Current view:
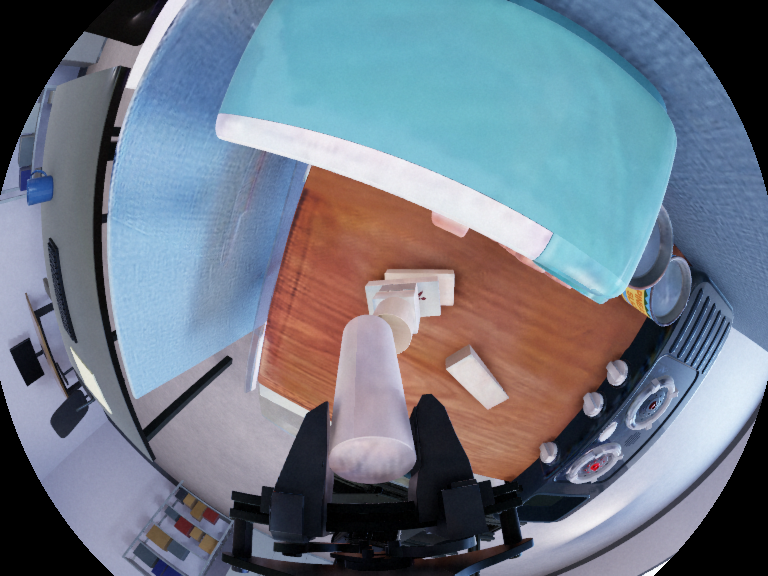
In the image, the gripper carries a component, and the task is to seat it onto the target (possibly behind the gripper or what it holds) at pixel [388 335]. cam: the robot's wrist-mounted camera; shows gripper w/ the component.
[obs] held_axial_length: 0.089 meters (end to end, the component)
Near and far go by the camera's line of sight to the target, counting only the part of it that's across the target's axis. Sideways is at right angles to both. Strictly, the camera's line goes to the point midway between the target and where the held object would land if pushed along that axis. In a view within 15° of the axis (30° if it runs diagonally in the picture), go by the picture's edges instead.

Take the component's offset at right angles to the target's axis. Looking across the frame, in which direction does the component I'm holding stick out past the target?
To the left.
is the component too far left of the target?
yes
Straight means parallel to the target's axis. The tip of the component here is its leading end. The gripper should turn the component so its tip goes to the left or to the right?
So the tip goes to the right.
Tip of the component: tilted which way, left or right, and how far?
14° to the left
